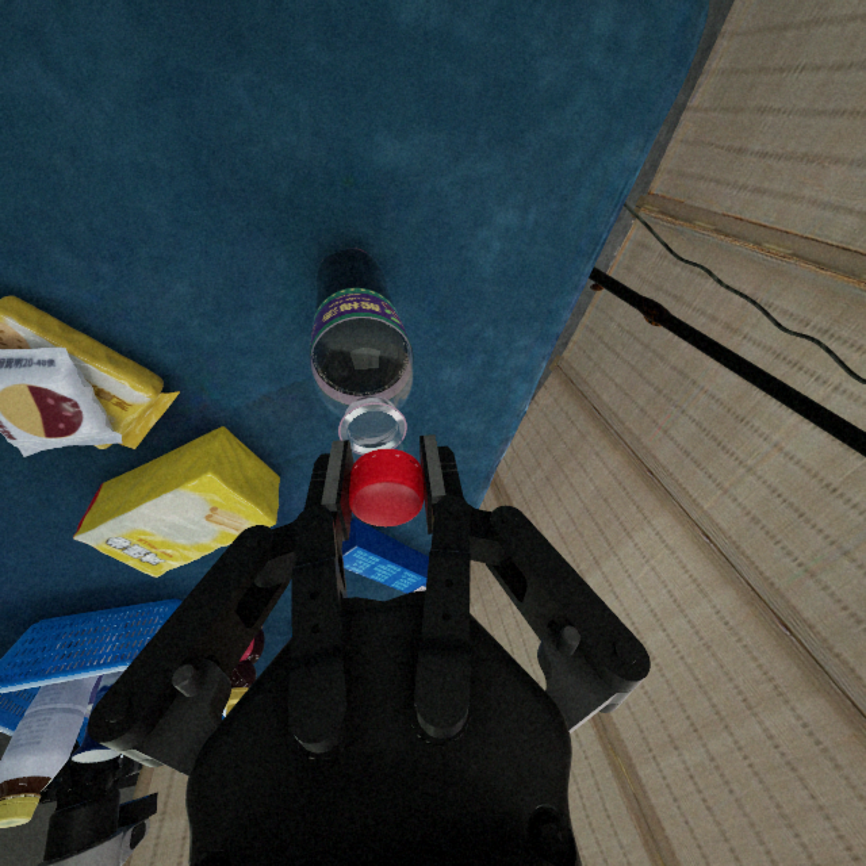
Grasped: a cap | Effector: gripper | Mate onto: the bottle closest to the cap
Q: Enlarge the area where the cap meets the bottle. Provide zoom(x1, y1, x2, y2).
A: zoom(310, 400, 450, 540)
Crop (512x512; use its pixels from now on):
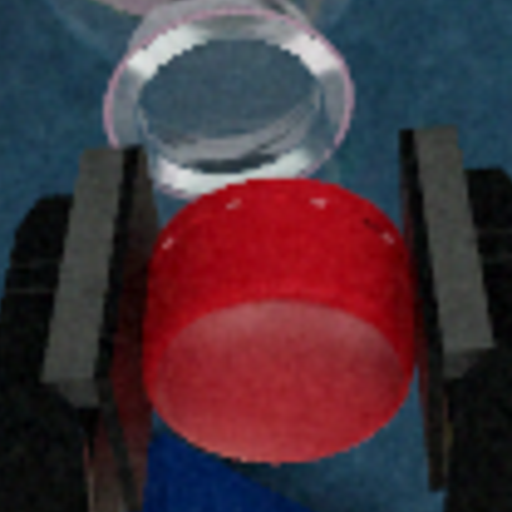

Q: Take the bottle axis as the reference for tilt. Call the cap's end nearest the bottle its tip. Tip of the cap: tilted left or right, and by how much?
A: Right by 8°

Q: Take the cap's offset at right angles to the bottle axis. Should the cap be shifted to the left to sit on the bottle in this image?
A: Yes

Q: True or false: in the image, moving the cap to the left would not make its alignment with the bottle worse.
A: True

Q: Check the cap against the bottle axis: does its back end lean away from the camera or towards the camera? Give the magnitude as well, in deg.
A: 1° towards
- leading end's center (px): (281, 273)
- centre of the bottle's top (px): (243, 195)
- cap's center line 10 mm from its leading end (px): (280, 337)
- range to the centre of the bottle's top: 17.8 cm
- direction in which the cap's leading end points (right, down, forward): [-0.08, -0.63, 0.77]
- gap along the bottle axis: 14 mm
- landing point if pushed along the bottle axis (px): (267, 193)
